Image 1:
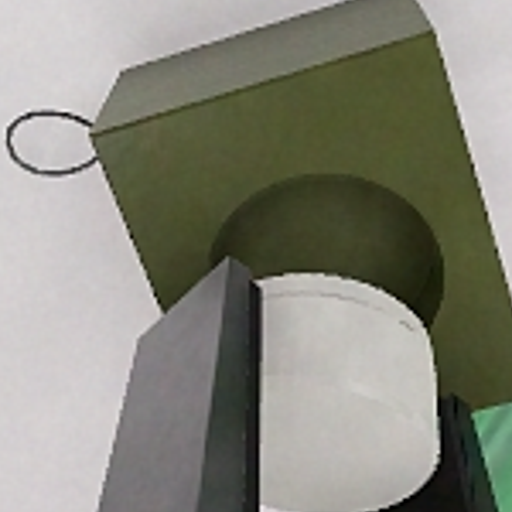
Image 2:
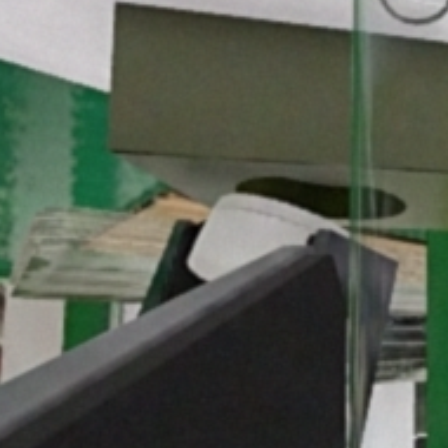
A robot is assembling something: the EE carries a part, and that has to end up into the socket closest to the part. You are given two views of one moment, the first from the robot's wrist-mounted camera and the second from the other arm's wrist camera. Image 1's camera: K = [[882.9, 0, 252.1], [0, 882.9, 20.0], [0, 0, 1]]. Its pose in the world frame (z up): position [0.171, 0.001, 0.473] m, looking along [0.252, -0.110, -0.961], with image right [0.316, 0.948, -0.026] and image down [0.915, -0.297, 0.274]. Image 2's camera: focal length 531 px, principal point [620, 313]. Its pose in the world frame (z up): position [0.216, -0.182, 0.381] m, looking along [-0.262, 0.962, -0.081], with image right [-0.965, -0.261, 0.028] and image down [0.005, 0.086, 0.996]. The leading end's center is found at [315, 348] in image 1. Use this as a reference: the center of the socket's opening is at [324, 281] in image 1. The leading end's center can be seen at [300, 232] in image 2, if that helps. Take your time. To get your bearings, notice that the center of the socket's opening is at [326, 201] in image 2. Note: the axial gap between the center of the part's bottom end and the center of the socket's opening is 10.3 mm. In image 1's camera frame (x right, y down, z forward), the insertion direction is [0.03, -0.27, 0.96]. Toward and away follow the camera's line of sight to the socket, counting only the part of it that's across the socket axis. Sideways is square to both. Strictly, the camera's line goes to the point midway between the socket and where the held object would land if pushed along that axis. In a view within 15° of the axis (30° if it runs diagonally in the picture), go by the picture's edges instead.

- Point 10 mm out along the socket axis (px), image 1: [327, 315]
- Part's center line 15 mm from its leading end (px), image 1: [311, 433]
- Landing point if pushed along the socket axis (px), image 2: [301, 196]
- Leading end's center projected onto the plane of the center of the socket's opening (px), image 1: [313, 312]

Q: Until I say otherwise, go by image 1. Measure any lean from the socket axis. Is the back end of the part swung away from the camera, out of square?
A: Yes

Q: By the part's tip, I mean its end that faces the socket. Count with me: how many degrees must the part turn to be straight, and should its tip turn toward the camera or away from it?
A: 18 degrees, away from the camera.

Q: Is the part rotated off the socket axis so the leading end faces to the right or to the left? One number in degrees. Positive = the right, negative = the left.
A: +6

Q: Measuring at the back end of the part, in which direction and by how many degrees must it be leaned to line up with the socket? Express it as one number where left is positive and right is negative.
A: -6°

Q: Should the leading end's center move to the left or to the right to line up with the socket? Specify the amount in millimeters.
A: Right, 2 mm

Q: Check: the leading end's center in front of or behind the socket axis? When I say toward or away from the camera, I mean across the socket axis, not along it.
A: Behind

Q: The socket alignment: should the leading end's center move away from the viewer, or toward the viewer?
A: Toward
